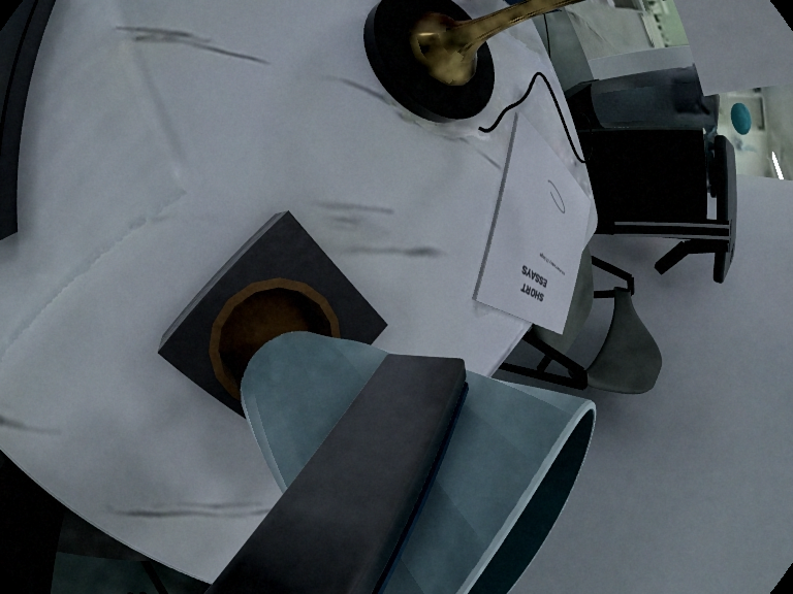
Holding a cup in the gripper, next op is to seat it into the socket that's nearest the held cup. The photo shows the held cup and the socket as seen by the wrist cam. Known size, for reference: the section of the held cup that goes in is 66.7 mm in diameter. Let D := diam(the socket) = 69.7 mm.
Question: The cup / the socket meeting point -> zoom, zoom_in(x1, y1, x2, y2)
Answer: zoom_in(170, 164, 600, 594)
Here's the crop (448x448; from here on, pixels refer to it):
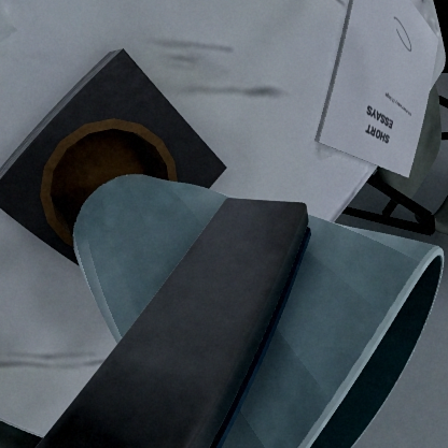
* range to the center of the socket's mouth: 19.2 cm
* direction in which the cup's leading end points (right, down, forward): [-0.69, -0.16, 0.71]
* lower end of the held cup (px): (129, 232)
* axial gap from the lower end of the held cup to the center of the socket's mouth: 30.1 mm
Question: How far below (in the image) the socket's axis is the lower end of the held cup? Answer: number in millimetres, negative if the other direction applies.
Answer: 11.0
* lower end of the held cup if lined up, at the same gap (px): (127, 211)
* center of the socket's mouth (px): (112, 191)
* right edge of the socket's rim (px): (169, 180)
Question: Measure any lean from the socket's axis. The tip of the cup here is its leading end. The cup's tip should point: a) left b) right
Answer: b
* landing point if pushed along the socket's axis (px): (113, 209)
